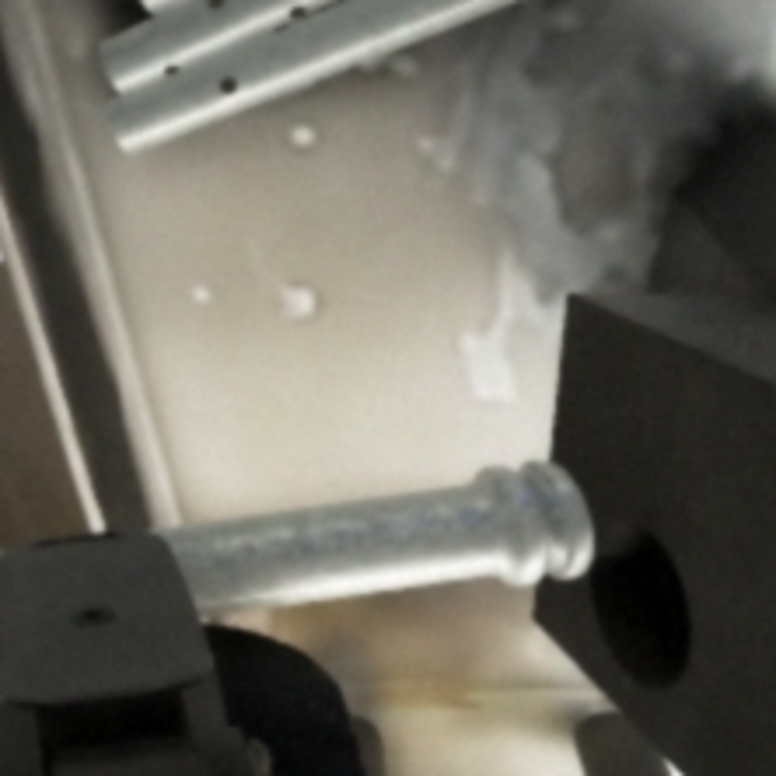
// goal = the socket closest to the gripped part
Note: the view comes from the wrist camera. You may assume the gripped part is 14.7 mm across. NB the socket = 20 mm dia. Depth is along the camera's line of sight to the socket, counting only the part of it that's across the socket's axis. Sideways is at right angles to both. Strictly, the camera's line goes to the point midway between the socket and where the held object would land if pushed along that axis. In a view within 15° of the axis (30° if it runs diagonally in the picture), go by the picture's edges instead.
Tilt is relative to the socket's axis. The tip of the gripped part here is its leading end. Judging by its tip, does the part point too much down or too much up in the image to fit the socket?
up

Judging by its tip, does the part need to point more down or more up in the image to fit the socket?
down

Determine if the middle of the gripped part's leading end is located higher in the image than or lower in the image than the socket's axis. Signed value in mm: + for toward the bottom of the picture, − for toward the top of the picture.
-10.5

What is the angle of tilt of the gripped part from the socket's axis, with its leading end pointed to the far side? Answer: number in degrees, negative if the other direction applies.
-5

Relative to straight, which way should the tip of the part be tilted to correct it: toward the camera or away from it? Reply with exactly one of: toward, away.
away

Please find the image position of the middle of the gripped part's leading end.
(564, 516)

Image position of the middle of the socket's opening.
(637, 603)

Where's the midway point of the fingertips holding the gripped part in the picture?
(79, 552)

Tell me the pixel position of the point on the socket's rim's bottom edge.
(653, 689)

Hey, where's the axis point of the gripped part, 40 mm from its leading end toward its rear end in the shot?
(265, 560)

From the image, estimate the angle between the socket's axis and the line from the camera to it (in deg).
57 degrees

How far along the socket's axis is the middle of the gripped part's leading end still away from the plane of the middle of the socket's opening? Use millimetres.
9.1 mm

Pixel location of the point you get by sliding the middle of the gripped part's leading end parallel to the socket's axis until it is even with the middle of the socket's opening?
(629, 516)
